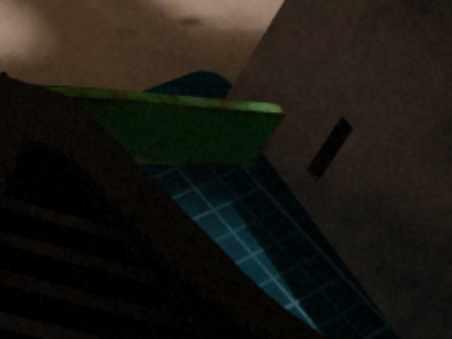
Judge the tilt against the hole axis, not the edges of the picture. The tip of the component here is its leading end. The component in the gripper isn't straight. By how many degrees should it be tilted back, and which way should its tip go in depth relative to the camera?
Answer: 5°, tip toward the camera
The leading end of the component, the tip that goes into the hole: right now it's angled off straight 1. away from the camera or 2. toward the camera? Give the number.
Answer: 1
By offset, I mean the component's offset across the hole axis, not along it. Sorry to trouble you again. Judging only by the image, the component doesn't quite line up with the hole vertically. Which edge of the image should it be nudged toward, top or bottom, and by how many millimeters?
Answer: Bottom, 1.6 mm
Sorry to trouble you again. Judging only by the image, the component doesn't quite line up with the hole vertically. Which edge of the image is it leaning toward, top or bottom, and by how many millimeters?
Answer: Top, 1.6 mm
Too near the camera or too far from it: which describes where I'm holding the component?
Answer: Too near the camera.
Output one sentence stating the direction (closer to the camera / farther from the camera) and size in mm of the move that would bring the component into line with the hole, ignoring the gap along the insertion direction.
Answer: Move it 4.3 mm farther from the camera.
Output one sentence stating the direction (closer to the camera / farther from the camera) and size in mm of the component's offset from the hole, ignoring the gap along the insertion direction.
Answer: The component is 4.3 mm closer to the camera.
